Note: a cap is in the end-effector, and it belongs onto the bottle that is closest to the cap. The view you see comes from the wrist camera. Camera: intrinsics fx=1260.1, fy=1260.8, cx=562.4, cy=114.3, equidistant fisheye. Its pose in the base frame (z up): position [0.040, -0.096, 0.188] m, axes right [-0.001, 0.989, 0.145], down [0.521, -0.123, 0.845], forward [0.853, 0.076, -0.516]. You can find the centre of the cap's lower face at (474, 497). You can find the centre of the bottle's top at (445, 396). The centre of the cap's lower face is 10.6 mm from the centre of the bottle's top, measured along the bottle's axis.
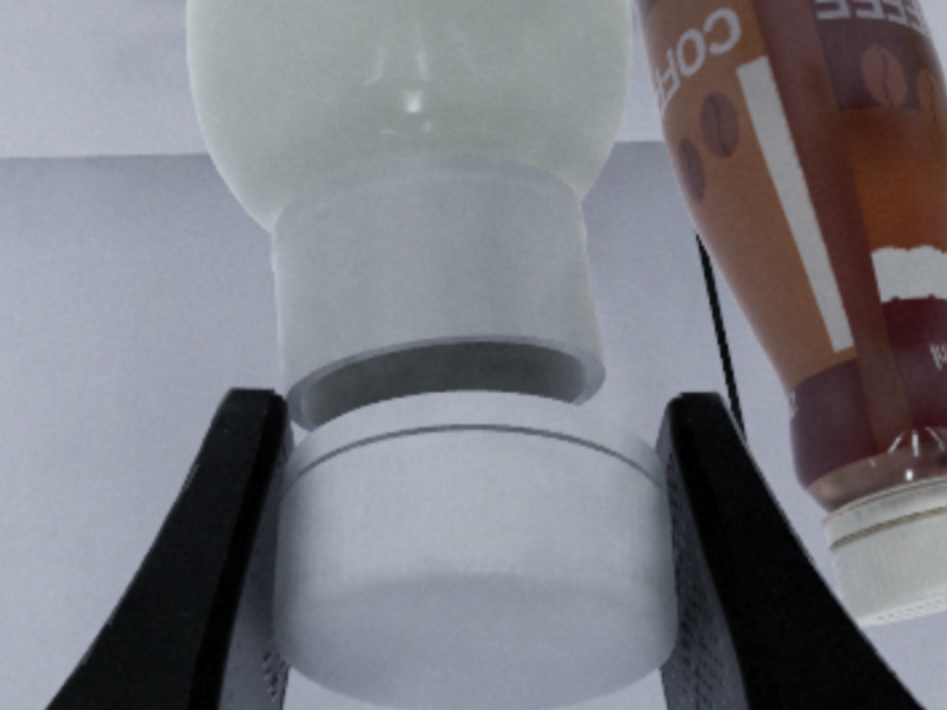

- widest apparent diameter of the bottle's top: 325 px
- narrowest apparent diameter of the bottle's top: 107 px
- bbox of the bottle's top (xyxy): [282, 334, 605, 446]
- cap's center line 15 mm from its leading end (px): (475, 632)
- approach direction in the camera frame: [-0.14, -0.84, 0.52]
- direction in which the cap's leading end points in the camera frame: [-0.04, -0.69, 0.73]
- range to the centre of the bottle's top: 13.0 cm
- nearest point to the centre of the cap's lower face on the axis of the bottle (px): (457, 495)
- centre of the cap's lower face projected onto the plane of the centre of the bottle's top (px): (462, 400)

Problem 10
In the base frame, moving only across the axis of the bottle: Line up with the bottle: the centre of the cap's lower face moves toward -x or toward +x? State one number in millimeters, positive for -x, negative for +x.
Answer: +2

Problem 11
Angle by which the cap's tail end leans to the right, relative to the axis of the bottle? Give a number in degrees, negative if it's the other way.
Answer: -6

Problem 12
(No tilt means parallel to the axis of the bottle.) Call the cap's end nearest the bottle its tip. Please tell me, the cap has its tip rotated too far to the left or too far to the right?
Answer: Too far to the right.

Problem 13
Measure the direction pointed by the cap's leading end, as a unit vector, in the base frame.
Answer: [0.26, 0.10, -0.96]

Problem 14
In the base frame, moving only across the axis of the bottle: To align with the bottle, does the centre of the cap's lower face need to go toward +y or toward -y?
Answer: -y

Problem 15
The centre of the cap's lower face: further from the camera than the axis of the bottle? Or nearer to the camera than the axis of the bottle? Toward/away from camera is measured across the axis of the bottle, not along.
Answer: further

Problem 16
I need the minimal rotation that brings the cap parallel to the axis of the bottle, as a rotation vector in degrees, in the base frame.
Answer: [-6, 15, 0]

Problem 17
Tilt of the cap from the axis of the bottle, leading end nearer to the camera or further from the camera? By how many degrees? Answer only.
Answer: further, 15°

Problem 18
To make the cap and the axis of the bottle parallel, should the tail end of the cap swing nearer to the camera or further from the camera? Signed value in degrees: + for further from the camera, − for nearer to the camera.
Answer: +15
